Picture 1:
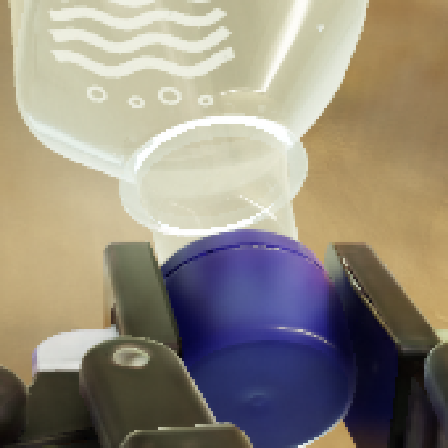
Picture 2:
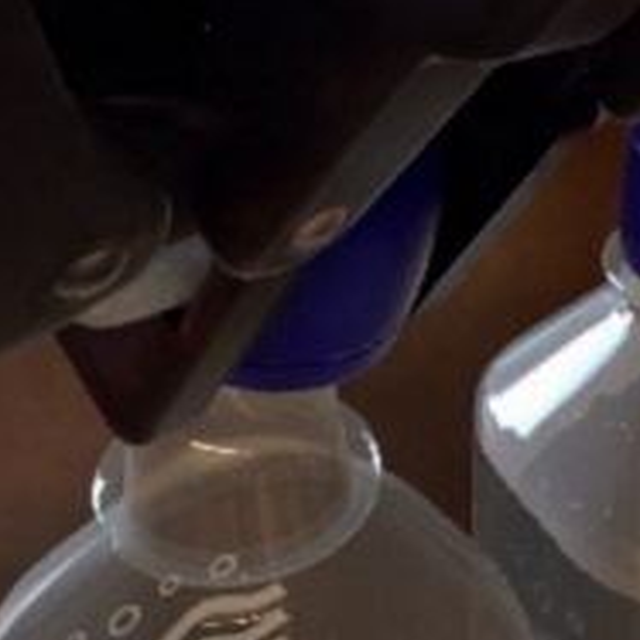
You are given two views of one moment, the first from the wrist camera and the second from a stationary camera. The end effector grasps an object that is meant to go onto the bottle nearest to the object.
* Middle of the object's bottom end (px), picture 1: (235, 294)
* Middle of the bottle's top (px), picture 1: (231, 267)
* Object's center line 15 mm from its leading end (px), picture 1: (250, 365)
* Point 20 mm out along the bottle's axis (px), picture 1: (254, 374)
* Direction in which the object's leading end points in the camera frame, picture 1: [0.00, -0.64, 0.77]
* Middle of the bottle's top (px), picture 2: (224, 346)
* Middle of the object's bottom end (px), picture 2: (266, 296)
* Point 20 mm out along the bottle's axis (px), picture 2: (206, 188)
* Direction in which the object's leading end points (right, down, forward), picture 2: [-0.23, 0.78, 0.58]
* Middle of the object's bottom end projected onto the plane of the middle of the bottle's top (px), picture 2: (272, 362)
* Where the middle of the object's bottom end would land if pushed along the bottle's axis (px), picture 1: (225, 248)
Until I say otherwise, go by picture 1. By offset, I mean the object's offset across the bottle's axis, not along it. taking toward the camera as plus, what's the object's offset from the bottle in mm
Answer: +6.2 mm
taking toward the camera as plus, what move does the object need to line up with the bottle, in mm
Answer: -6.2 mm
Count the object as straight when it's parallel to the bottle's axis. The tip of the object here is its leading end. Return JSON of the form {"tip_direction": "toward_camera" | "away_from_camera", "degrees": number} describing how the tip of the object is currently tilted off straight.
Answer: {"tip_direction": "away_from_camera", "degrees": 14}
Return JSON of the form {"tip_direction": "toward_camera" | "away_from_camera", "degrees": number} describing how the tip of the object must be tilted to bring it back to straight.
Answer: {"tip_direction": "toward_camera", "degrees": 14}
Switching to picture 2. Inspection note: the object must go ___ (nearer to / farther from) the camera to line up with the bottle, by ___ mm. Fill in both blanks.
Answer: Farther from, 3.9 mm
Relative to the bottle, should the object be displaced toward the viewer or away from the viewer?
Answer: Away from the viewer
